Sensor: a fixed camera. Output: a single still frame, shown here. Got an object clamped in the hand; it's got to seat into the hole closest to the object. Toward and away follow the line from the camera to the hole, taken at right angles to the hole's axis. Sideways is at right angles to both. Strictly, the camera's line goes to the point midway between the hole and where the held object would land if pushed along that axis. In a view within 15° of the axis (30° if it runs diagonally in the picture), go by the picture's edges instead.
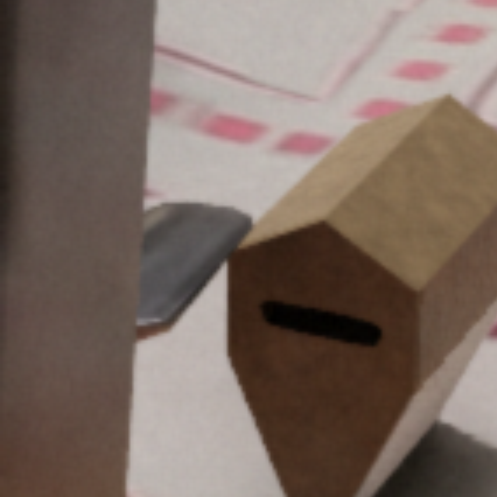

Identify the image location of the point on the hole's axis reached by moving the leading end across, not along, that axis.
(315, 329)
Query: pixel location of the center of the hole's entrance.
(320, 323)
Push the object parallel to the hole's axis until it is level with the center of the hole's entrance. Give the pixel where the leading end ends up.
(216, 200)
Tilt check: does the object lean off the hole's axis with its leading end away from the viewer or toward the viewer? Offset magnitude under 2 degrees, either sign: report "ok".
away
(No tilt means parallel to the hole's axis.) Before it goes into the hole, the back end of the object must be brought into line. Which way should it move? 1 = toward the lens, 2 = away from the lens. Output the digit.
2
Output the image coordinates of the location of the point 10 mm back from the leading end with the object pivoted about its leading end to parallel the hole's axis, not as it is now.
(145, 266)
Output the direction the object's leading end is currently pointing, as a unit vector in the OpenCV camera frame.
[0.06, -0.39, 0.92]
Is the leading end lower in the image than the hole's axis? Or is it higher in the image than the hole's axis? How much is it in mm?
higher, 10.4 mm
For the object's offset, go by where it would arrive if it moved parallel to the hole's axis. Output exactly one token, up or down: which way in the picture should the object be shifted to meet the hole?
down
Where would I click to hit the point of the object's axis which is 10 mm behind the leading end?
(166, 258)
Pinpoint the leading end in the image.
(210, 205)
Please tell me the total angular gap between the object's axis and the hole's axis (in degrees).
9 degrees
